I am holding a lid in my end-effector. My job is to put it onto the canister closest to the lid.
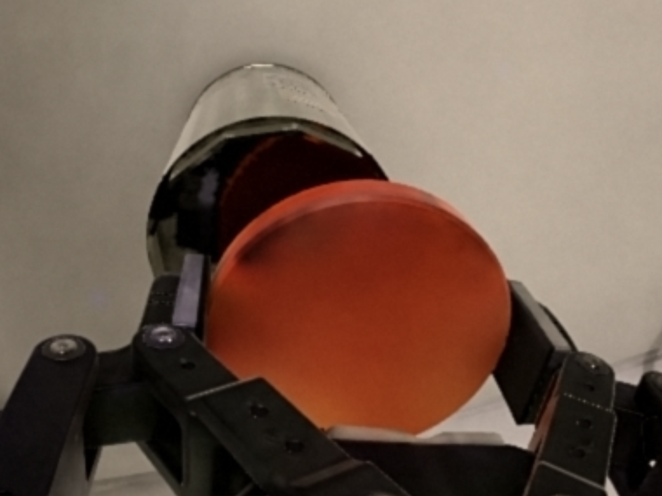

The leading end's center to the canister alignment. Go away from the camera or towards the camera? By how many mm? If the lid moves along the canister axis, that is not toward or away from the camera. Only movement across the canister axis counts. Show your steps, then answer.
Leading end at [355, 319], canister at [276, 256]
Gap along the axis ≈ 16.2 mm
Pushed straight on, it lands at [346, 290]
Its miss has a component of 47.1 px away from the camera
Scale that way ≈ 3.31 px/mm
Offset = 47.1 / 3.31 = 14.2 mm
Answer: 14.2 mm towards

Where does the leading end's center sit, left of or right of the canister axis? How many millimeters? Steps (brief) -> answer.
Leading end at [355, 319], canister at [276, 256]
Gap along the axis ≈ 16.2 mm
Pushed straight on, it lands at [346, 290]
Its miss has a component of 61.7 px right
Scale that way ≈ 3.68 px/mm
Offset = 61.7 / 3.68 = 16.8 mm
Answer: 16.8 mm right

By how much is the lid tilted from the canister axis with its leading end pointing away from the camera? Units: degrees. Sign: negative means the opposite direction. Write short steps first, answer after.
Leading end at [355, 319]
10 mm back along its center line: [361, 343]
If it were straight, that would be at [361, 340]
The difference has a component of 3.0 px away from the camera
At about 3.49 px/mm, that's 3.0 / 3.49 = 0.9 mm
Its rear end leans asin(0.9 / 10) = 5° that way, so its leading end points towards the camera
Answer: -5
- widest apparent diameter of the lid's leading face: 295 px
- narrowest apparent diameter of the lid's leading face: 242 px
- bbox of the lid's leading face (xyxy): [205, 180, 497, 426]
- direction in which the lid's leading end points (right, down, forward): [0.05, -0.55, 0.84]
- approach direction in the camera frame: [0.05, -0.47, 0.88]
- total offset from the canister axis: 22.0 mm
